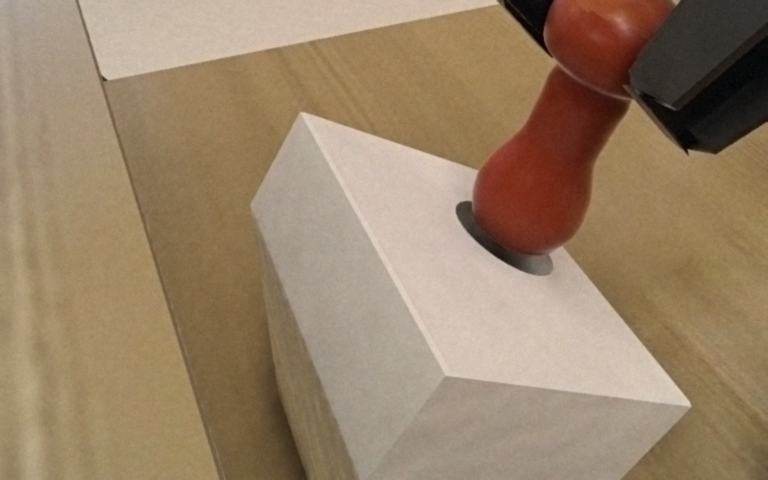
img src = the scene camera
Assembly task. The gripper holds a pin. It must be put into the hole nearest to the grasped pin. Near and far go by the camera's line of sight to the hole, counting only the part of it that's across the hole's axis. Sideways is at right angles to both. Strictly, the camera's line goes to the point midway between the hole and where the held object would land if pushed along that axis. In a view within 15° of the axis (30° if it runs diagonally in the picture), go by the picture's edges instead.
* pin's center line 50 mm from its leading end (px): (623, 28)
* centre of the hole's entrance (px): (504, 237)
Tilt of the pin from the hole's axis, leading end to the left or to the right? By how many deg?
right, 6.0°
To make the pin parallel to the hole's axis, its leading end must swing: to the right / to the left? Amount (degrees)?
left, 6.0°
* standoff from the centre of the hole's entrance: 4.3 mm
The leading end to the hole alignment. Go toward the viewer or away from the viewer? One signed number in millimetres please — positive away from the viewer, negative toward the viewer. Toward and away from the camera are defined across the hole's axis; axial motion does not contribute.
0.1
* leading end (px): (515, 223)
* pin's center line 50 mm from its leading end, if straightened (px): (655, 31)
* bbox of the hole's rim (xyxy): [455, 201, 553, 276]
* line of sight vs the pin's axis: 56.6°
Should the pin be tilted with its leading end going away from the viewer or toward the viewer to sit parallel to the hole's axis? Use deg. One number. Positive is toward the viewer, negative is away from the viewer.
14.8
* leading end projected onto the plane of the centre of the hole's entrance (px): (505, 237)
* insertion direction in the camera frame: [-0.49, 0.76, 0.42]
